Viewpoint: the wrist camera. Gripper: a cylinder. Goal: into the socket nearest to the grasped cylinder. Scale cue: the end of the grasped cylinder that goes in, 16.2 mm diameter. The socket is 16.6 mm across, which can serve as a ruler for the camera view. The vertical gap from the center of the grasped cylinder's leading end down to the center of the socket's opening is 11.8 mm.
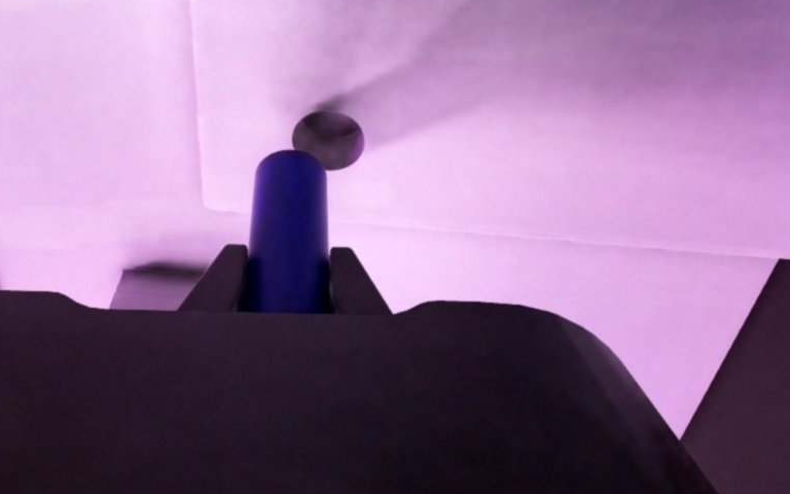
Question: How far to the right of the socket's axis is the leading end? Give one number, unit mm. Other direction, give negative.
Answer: -7.1
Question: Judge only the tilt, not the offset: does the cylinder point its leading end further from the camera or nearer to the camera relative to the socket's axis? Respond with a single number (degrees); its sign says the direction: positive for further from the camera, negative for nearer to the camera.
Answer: 1
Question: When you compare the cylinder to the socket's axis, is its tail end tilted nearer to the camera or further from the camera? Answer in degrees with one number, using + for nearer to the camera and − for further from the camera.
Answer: 1
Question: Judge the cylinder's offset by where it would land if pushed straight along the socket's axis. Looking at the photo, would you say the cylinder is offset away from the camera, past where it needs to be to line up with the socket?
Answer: Yes
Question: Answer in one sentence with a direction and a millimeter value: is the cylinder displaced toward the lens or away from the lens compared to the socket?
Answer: It is displaced 2.9 mm away from the lens.
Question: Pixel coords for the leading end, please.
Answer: [290, 177]
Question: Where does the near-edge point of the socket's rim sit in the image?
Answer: [333, 111]
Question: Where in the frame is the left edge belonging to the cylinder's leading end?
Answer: [254, 173]
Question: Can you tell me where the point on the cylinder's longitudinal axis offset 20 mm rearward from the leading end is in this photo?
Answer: [288, 237]
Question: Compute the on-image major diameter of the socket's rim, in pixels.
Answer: 72
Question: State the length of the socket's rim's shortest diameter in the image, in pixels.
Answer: 59
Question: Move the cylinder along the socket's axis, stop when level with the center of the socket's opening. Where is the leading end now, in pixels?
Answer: [296, 146]
